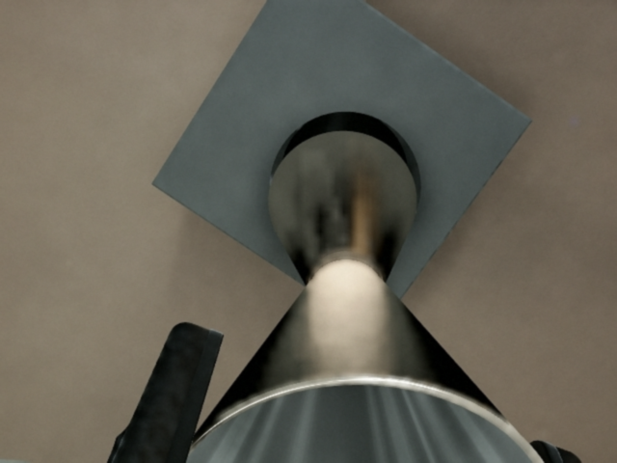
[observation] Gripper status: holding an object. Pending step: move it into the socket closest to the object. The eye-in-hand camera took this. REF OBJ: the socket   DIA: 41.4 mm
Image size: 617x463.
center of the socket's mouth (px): (344, 188)
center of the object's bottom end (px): (342, 202)
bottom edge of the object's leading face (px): (341, 269)
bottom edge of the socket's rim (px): (344, 262)
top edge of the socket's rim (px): (345, 111)
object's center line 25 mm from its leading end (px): (343, 239)
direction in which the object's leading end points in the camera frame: [0.03, -0.38, 0.92]

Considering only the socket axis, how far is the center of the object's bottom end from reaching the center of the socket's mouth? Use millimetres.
Unclear when looking along the axis: roughly 0 to 19 mm. A side view would help.
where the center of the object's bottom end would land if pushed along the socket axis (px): (342, 200)
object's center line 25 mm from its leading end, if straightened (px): (342, 218)
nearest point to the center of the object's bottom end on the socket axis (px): (345, 190)

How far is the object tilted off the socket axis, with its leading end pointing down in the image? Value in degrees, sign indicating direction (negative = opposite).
-12

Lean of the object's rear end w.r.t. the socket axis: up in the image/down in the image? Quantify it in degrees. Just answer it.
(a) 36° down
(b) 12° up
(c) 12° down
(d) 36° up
c

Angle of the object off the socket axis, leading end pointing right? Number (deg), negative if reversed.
-1

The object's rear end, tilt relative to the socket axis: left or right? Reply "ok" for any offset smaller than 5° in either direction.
ok

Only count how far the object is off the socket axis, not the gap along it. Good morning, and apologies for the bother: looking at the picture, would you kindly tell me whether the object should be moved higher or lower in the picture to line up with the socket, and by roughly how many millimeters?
Higher, by 3.4 mm
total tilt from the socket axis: 12°
